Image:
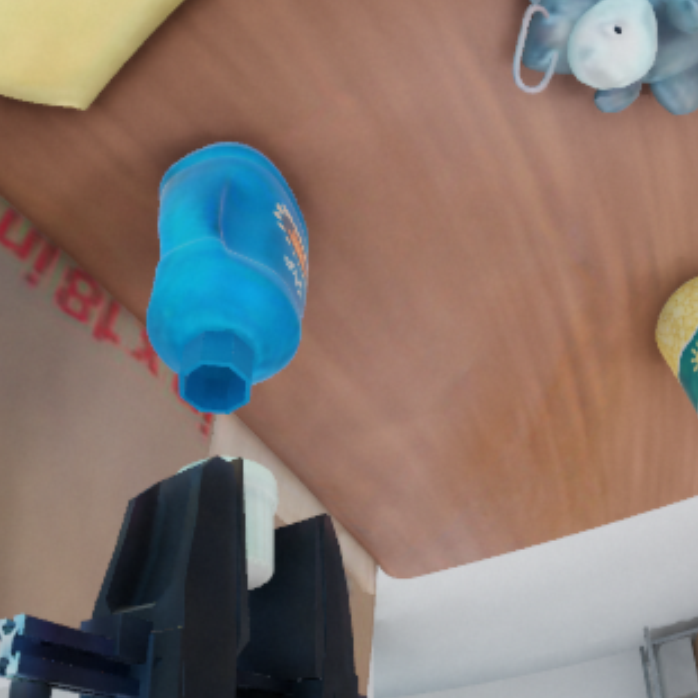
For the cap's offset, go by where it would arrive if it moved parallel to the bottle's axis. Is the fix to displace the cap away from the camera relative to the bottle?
No
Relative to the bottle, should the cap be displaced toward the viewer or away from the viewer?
Toward the viewer
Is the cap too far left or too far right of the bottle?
right
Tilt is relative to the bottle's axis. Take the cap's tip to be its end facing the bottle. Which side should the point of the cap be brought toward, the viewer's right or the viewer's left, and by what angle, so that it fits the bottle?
The viewer's right, 7°
